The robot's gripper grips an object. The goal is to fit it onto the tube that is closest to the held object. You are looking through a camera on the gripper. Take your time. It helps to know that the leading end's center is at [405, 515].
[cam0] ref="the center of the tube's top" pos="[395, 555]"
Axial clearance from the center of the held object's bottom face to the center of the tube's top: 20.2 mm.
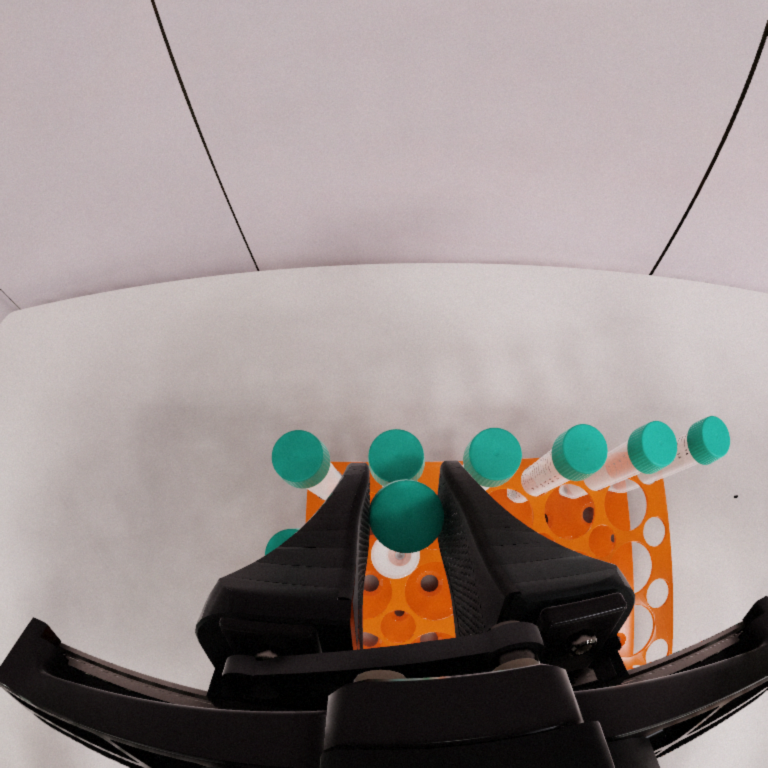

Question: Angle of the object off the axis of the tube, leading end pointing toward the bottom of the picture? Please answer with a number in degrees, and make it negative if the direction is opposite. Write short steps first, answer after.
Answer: Leading end at [405, 515]
10 mm back along its center line: [407, 516]
If it were straight, that would be at [405, 512]
The difference has a component of 4.5 px toward the bottom of the picture
At about 3.67 px/mm, that's 4.5 / 3.67 = 1.2 mm
Its back end leans asin(1.2 / 10) = 7° that way, so its leading end points toward the top of the picture
Final answer: -7
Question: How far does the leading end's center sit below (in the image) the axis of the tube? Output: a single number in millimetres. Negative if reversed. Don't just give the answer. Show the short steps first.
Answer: Leading end at [405, 515], tube at [395, 555]
Gap along the axis ≈ 20.2 mm
Pushed straight on, it lands at [405, 520]
Its miss has a component of 34.1 px toward the top of the picture
Scale that way ≈ 2.88 px/mm
Offset = 34.1 / 2.88 = 11.8 mm
Final answer: -11.8
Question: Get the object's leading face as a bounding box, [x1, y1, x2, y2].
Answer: [368, 479, 441, 551]
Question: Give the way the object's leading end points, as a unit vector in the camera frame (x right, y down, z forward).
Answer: [0.00, 0.30, 0.95]
